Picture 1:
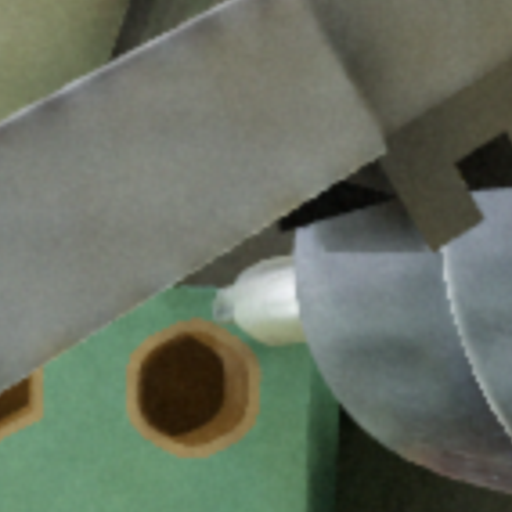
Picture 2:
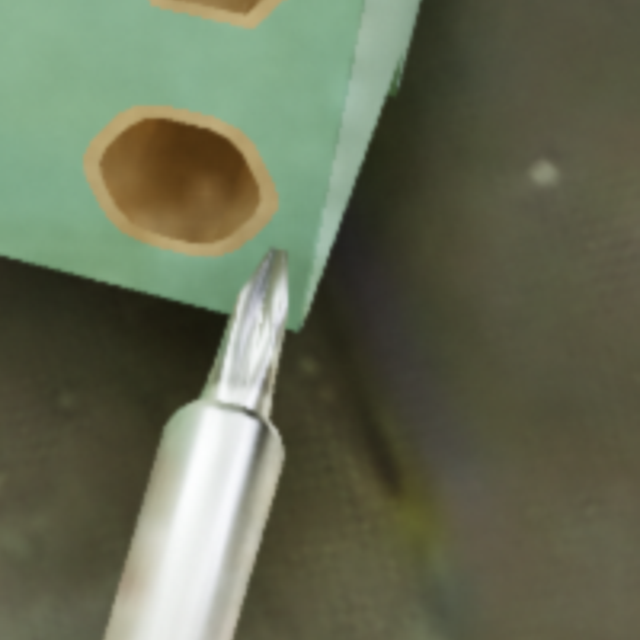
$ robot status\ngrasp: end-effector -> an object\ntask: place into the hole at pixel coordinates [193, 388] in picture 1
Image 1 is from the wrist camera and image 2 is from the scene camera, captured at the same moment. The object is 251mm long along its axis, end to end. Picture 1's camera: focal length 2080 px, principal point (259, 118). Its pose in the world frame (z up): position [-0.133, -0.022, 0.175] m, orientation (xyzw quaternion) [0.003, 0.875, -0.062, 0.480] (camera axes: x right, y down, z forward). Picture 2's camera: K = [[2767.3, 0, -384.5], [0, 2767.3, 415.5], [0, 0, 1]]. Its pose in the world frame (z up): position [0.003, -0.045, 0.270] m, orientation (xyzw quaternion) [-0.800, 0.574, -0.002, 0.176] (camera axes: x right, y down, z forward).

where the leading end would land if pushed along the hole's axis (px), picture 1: (215, 310)
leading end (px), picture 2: (279, 248)
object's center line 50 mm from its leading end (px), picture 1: (381, 283)
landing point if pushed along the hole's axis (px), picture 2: (287, 228)
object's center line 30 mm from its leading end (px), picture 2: (193, 555)
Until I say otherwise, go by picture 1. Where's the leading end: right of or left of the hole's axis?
right
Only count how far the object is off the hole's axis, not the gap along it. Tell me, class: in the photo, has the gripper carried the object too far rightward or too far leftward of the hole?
It has carried it too far rightward.
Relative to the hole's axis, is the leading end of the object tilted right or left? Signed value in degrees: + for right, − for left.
-13
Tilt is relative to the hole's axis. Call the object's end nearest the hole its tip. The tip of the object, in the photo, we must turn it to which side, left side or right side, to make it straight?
right
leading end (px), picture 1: (217, 309)
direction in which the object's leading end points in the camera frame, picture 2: [0.33, -0.85, 0.42]
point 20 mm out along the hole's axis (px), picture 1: (209, 392)
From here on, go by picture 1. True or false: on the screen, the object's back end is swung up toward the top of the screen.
True
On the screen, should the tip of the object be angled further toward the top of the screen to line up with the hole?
Yes
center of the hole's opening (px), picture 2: (179, 182)
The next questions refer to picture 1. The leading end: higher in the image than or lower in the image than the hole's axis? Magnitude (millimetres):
higher, 9.6 mm
